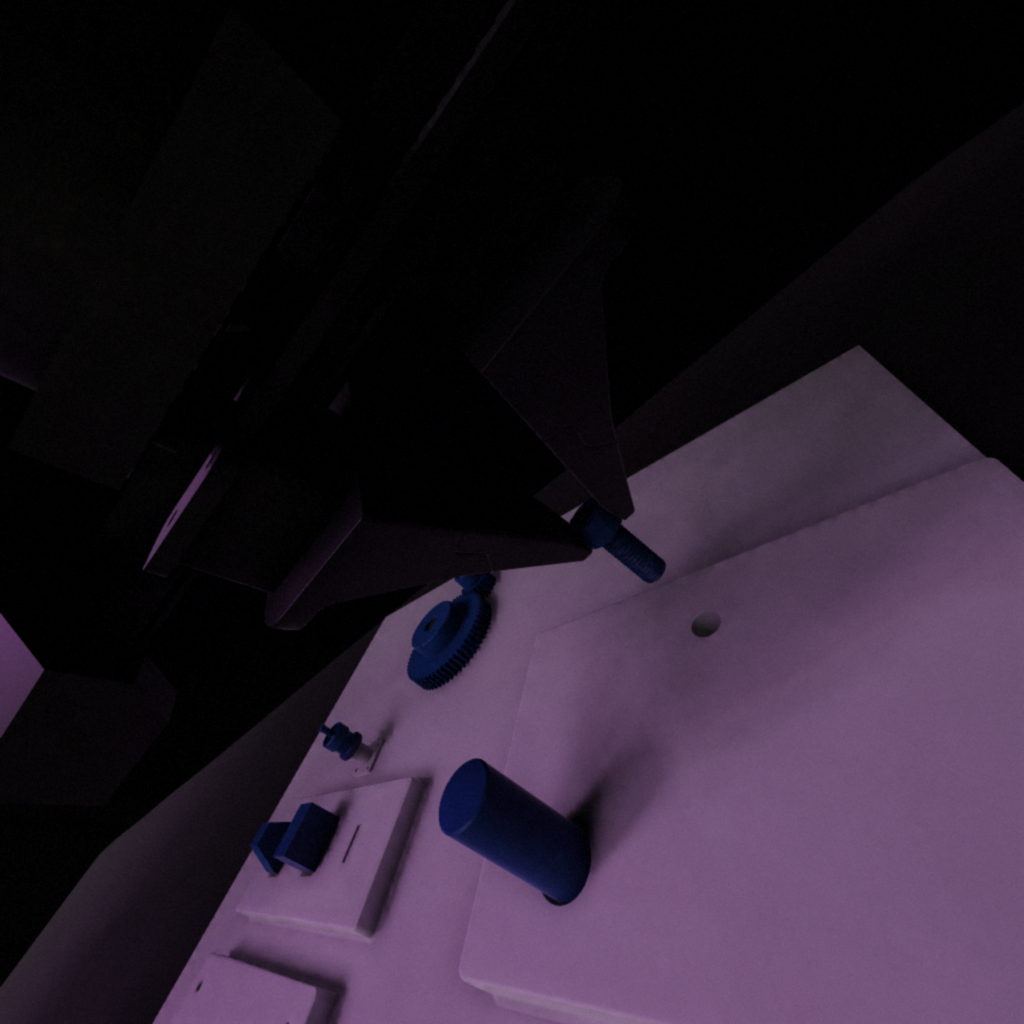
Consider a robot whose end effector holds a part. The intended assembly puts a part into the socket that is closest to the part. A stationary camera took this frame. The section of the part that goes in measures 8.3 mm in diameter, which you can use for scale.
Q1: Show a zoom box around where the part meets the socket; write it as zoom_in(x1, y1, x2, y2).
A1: zoom_in(500, 430, 730, 660)
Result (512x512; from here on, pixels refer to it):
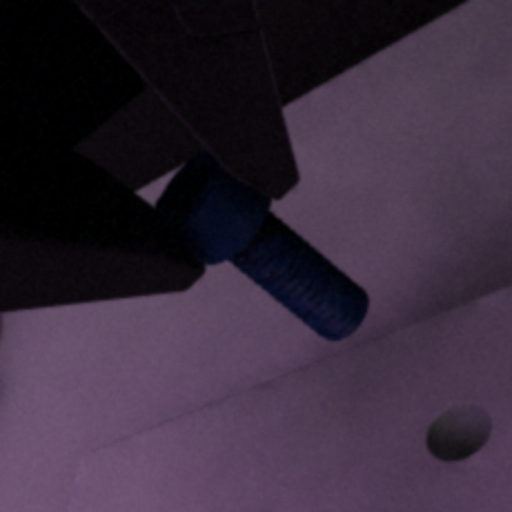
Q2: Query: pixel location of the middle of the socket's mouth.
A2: [458, 430]
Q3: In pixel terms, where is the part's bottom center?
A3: [344, 314]
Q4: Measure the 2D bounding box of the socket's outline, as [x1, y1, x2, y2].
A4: [426, 402, 490, 459]
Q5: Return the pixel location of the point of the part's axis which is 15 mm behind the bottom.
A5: [263, 249]
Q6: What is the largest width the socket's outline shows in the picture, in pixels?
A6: 69
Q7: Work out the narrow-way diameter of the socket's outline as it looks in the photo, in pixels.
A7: 52
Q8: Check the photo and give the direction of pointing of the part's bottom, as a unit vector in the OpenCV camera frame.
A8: [0.77, 0.59, 0.27]
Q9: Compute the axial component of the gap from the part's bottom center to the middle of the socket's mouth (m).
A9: 0.0218
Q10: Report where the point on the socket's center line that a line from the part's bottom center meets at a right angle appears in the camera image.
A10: [364, 328]
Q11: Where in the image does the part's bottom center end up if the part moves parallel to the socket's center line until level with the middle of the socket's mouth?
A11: [435, 413]
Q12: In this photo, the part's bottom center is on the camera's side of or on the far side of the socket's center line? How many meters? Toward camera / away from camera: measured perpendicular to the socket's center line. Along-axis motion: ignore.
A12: 0.0049 m to the far side
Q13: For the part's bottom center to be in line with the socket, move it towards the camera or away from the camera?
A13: towards
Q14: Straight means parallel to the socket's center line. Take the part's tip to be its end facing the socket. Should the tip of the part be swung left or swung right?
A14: It should be swung left.
